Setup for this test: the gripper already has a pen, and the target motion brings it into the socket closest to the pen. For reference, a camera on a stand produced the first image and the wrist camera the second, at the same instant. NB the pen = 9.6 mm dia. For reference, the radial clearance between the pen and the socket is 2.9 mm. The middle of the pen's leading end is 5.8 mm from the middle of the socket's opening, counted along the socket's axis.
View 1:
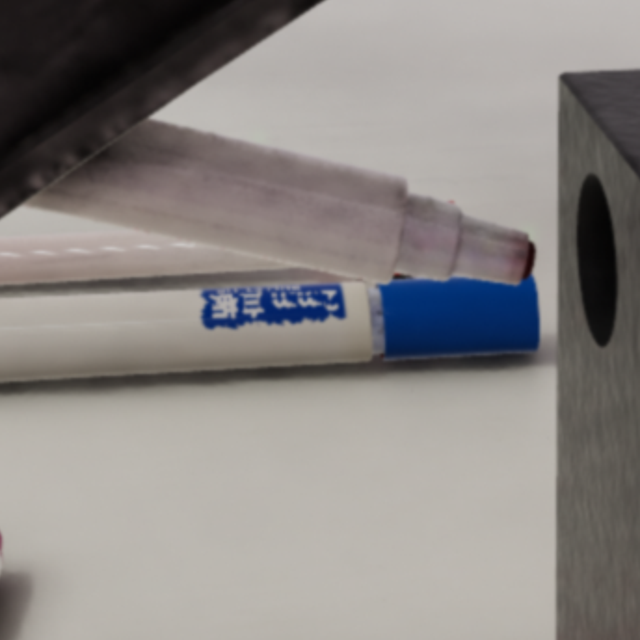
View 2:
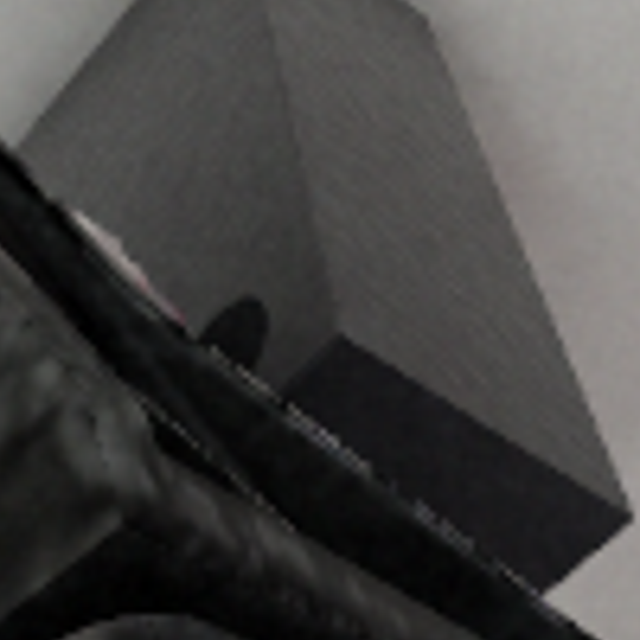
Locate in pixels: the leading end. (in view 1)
(533, 261)

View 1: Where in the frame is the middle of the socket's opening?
(596, 261)

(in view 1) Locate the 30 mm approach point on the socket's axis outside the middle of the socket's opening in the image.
(267, 281)

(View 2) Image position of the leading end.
(175, 334)

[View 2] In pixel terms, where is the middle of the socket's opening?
(217, 364)

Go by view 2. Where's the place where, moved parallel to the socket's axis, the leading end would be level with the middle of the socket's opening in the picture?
(221, 361)

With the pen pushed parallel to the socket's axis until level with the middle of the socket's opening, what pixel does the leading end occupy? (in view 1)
(594, 257)

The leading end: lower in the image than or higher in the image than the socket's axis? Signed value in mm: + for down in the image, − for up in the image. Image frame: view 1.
0

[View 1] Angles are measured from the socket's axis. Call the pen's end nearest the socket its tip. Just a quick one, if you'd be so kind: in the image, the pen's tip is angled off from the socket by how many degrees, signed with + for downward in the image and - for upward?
+15.3°

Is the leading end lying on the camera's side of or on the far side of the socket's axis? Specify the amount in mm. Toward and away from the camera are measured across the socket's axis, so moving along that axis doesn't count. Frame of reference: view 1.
0 mm
